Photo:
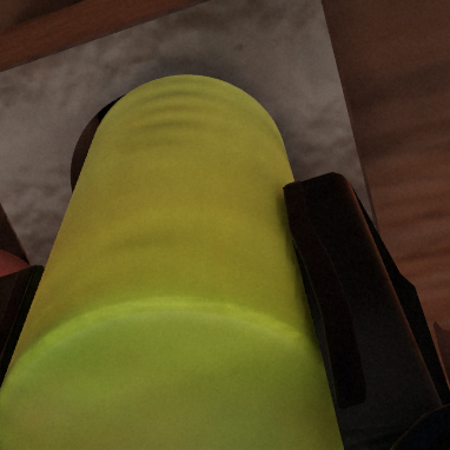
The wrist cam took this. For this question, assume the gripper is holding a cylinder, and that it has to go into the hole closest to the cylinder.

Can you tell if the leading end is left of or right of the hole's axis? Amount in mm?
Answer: 3 mm right
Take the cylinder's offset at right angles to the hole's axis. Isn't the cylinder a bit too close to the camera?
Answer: Yes
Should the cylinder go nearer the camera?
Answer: No
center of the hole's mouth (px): (169, 182)
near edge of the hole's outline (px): (175, 85)
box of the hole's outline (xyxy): [70, 85, 269, 267]
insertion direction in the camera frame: [0.02, -0.47, 0.89]
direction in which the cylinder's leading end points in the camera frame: [0.02, -0.47, 0.88]
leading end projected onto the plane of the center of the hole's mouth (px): (188, 158)
